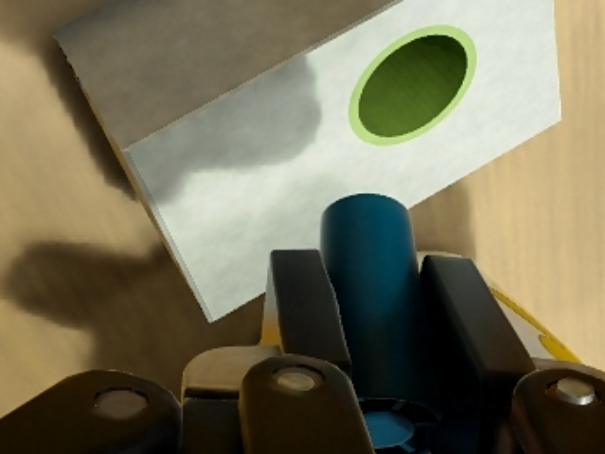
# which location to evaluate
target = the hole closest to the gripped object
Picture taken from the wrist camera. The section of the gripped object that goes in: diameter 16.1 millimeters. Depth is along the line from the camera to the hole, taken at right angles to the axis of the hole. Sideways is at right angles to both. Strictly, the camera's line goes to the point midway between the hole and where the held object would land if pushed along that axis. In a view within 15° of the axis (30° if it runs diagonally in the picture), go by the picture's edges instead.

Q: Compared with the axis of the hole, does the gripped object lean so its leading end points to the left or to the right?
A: Right
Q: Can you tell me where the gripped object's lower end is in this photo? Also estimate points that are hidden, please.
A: (365, 220)
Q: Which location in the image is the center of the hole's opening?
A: (413, 87)
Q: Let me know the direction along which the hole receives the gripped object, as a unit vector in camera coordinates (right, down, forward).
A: [-0.43, -0.59, 0.68]
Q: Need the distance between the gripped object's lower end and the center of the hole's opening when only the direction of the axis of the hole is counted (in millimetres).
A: 17.1
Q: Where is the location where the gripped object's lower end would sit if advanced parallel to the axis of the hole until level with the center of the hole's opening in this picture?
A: (311, 150)
